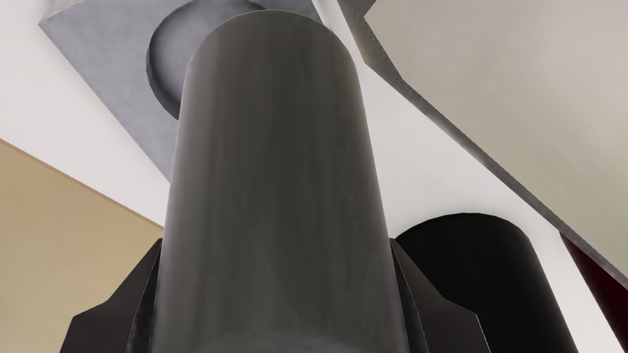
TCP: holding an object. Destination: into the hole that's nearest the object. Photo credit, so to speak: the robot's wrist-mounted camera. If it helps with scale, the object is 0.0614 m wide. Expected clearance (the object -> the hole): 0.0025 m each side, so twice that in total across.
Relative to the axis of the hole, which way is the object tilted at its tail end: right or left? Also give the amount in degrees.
Left, 0.6°
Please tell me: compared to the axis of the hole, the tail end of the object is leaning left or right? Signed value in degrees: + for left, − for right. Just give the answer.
0.6
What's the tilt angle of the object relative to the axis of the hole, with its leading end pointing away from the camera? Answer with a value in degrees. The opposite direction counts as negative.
0.3
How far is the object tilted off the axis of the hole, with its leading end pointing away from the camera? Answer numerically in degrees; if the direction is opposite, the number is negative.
0.3
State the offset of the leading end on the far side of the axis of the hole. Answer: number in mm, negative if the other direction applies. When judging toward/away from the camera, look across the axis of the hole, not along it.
-16.5
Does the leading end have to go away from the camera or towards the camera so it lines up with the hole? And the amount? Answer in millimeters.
Away, 16.5 mm
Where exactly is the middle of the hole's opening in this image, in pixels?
(226, 72)
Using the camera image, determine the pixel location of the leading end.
(272, 89)
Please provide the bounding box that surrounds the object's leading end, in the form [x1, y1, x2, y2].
[186, 7, 356, 158]
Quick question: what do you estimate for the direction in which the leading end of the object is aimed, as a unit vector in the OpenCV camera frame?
[-0.07, -0.63, 0.78]
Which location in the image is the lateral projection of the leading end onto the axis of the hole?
(222, 126)
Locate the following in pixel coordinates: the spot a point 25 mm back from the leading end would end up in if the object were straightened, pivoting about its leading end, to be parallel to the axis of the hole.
(274, 128)
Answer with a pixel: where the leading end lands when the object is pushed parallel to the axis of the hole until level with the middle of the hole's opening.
(270, 38)
